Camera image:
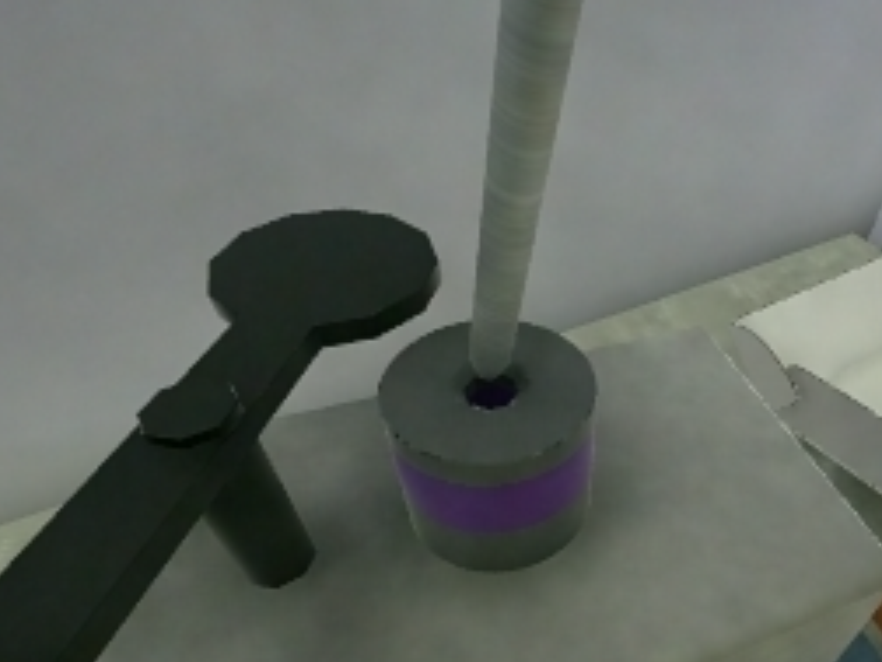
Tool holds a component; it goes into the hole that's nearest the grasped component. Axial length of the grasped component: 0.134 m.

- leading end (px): (487, 371)
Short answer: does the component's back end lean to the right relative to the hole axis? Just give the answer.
yes
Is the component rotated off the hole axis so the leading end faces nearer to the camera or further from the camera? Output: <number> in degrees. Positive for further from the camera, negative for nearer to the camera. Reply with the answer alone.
19
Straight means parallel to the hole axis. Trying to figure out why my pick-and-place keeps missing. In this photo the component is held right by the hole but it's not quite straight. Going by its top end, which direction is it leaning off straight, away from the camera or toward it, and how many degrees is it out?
Toward the camera, 19°
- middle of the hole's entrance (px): (490, 382)
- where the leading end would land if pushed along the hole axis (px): (488, 385)
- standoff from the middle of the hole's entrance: 2.3 mm
